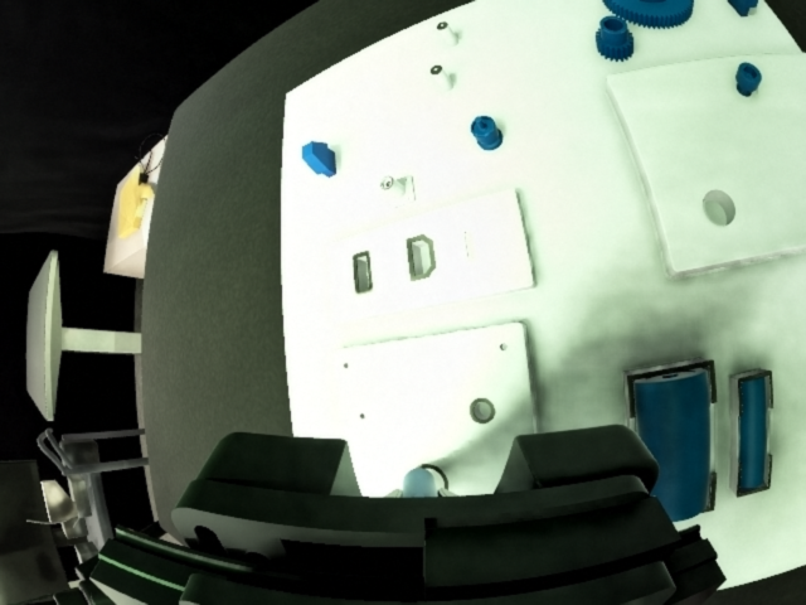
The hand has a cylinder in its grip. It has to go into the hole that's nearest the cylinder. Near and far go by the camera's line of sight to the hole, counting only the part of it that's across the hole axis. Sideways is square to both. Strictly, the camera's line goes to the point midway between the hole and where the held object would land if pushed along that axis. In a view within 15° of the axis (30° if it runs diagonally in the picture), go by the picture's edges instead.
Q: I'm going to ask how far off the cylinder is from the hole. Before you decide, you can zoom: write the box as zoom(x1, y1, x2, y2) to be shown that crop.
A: zoom(360, 430, 490, 560)
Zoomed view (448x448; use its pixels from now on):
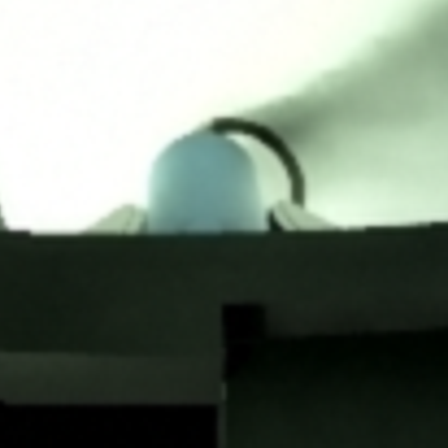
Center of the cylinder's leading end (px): (203, 182)
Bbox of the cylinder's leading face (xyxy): [147, 130, 258, 233]
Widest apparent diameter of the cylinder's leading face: 111 px
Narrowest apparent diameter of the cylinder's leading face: 102 px
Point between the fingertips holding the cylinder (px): (200, 228)
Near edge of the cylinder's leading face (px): (243, 146)
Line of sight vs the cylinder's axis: 16.3 degrees
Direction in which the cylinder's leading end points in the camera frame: [0.03, 0.20, 0.98]
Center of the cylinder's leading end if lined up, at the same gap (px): (215, 202)
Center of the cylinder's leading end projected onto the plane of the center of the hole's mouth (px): (225, 166)
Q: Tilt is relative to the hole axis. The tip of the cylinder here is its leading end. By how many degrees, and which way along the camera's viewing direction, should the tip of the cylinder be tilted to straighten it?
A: 23.9° toward the camera
